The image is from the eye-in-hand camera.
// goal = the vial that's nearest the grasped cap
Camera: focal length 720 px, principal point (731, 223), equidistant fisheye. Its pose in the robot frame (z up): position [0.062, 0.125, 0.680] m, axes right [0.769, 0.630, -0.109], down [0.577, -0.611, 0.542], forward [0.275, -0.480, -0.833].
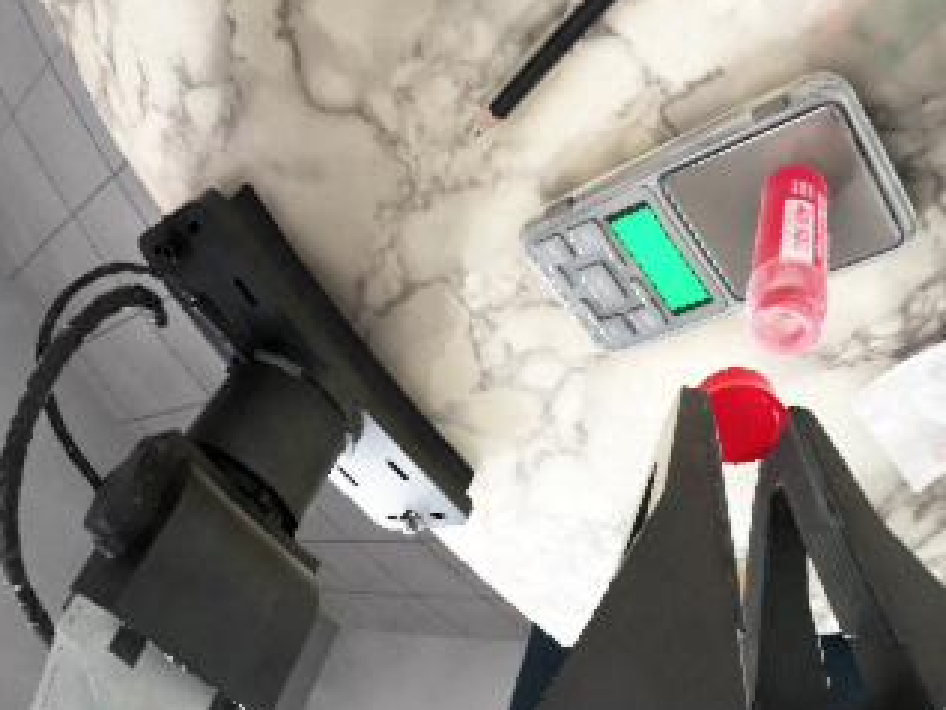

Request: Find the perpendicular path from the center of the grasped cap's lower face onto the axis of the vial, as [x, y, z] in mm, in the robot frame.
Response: [7.9, 3.9, 0.0]
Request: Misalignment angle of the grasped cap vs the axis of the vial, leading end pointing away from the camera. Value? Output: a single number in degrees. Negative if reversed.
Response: 14
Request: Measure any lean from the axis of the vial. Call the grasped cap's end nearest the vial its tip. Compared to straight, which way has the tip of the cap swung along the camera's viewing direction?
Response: Away from the camera
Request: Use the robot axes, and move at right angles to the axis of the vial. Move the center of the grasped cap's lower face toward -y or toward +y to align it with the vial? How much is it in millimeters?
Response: +y, 3.9 mm
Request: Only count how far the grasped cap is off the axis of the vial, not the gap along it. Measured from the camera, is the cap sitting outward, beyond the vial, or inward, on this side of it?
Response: Inward
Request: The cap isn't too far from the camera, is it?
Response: No, it isn't.
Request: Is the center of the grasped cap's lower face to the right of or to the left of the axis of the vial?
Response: Left
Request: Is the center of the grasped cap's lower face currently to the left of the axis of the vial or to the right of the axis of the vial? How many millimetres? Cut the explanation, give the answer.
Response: Left, 8.7 mm
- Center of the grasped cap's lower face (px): (734, 400)
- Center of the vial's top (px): (785, 332)
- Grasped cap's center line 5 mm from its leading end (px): (737, 415)
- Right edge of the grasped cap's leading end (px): (775, 401)
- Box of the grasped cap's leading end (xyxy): [693, 365, 775, 433]
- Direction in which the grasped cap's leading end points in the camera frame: [-0.09, -0.34, 0.94]
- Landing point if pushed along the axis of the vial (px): (745, 322)
